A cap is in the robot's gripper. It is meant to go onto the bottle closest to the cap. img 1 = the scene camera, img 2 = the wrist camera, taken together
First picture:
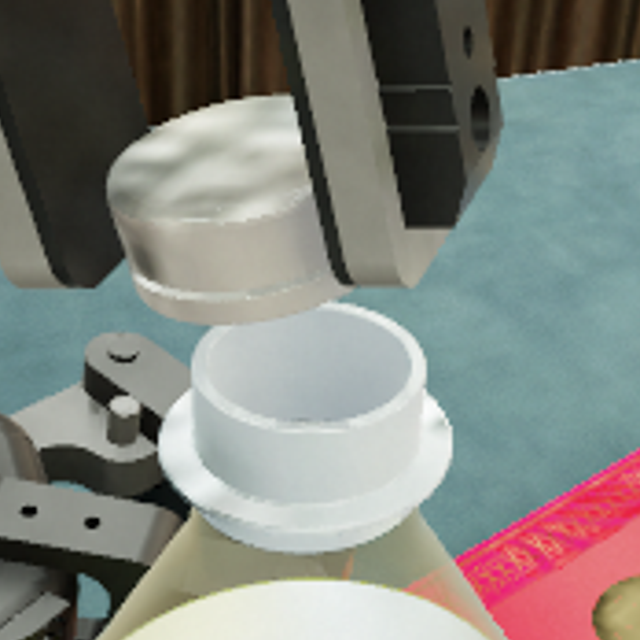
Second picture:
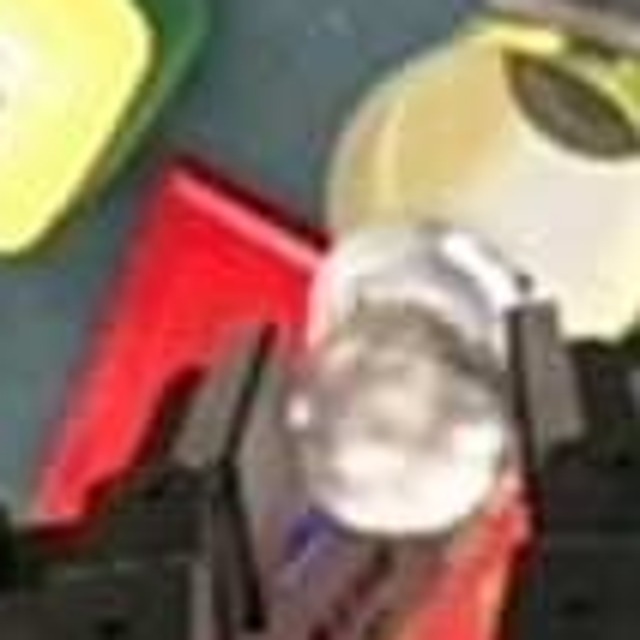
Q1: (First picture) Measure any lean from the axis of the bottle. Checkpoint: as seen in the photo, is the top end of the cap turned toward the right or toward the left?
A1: left

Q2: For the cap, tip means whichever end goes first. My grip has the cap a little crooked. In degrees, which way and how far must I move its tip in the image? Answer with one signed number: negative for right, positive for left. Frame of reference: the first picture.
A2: 15°

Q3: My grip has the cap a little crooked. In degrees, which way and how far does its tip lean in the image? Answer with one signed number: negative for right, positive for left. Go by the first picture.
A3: -15°

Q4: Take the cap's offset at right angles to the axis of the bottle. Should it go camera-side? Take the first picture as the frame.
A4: Yes.

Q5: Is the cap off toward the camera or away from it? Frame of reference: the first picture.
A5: away

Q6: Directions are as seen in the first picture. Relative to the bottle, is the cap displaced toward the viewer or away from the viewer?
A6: Away from the viewer

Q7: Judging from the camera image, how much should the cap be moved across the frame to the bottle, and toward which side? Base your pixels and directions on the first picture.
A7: 4.3 mm toward the right

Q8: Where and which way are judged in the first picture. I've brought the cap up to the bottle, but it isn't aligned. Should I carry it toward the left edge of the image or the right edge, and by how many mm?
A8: The right edge, 4.3 mm

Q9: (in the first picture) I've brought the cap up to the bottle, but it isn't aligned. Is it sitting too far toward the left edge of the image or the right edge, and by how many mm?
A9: The left edge, 4.3 mm
